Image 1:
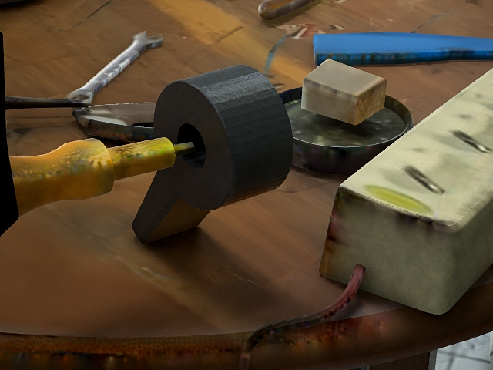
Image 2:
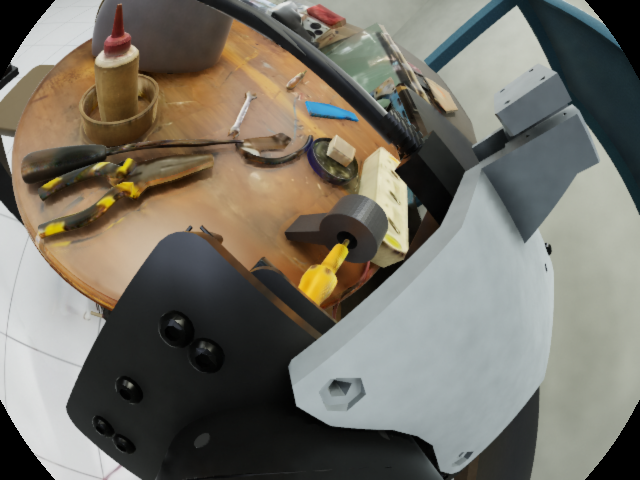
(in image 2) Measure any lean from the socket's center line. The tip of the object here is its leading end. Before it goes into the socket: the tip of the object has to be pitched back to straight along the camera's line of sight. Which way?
Toward the lens
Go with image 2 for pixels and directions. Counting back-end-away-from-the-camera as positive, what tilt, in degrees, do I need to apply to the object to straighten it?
4 degrees
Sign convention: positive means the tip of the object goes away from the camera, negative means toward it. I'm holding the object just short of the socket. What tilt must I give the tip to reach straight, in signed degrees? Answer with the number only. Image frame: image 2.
-4
